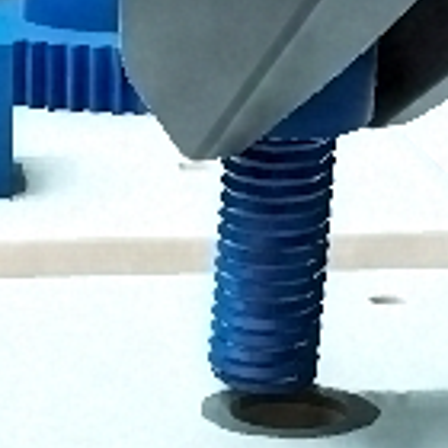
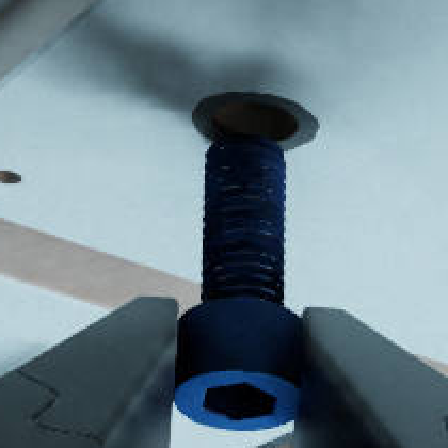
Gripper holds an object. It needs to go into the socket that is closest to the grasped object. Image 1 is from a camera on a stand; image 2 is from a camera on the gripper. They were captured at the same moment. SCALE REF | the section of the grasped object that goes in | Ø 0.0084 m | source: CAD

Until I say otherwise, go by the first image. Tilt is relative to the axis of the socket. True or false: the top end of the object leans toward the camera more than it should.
True

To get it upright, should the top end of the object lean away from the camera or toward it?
away

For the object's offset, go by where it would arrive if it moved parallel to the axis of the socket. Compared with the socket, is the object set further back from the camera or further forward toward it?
Further back

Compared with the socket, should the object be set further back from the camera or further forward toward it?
Further forward

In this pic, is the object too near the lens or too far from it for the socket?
Too far

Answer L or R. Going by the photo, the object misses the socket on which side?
L

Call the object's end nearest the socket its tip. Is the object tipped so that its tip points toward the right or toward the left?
Its tip points toward the left.

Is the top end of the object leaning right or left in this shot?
Right.
